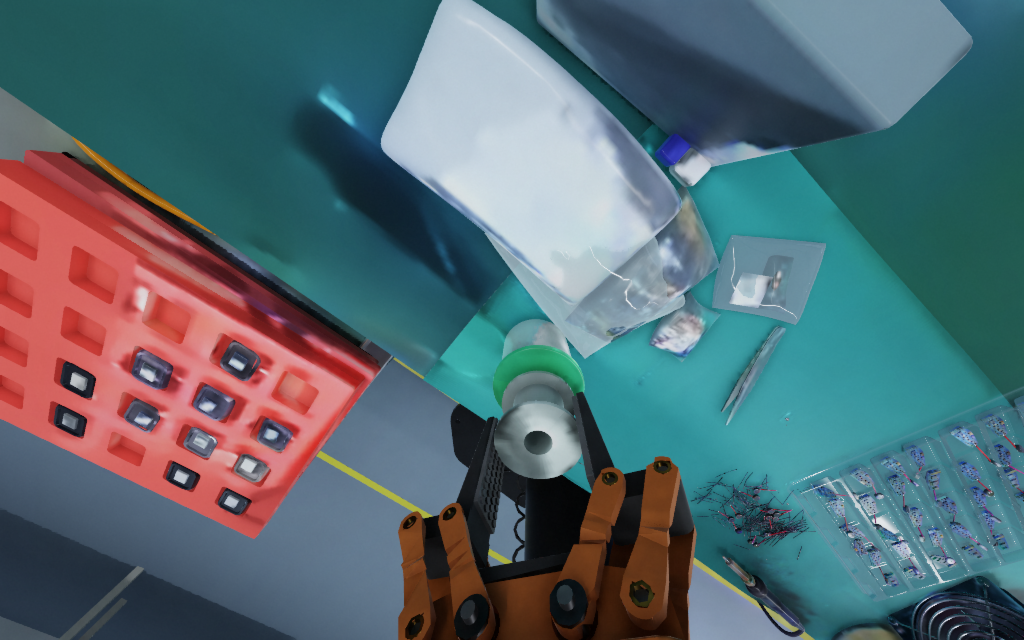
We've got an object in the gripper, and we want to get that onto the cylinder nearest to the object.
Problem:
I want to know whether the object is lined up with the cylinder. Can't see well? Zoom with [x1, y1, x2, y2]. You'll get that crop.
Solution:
[420, 290, 620, 490]
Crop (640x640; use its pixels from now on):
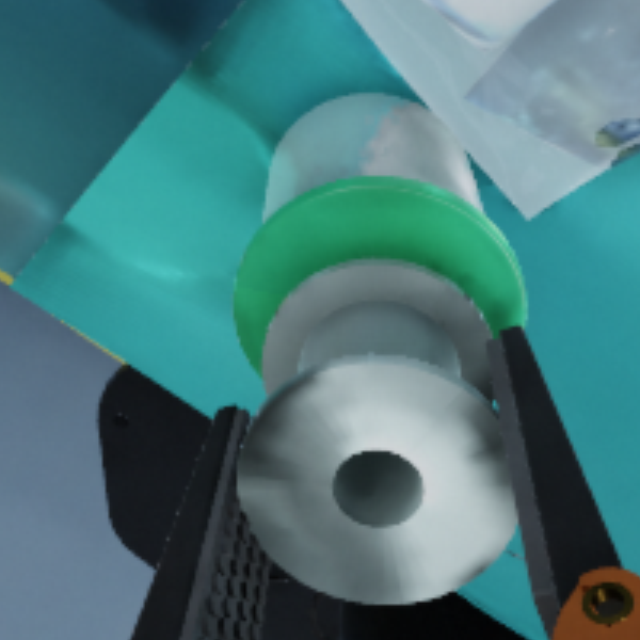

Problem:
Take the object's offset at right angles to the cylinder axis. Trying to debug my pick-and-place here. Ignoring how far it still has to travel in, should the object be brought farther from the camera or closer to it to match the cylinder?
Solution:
Closer

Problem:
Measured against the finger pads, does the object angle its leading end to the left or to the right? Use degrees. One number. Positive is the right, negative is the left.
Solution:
-0.3

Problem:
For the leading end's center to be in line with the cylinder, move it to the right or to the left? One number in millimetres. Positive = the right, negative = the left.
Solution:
+0.2

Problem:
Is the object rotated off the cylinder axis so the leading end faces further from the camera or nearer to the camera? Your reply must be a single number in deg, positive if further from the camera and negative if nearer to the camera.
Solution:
+5.6

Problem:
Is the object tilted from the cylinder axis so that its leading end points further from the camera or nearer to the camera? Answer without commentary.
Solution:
Further
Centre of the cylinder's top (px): [378, 315]
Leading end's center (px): [378, 364]
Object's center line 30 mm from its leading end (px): [378, 453]
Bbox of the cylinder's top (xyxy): [233, 185, 527, 432]
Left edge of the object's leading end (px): [263, 363]
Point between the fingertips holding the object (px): [381, 407]
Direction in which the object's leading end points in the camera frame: [0.09, -0.28, 0.96]
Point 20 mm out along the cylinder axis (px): [380, 373]
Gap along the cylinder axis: 10.0 mm
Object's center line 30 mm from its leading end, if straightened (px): [381, 466]
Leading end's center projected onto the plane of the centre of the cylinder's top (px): [378, 335]
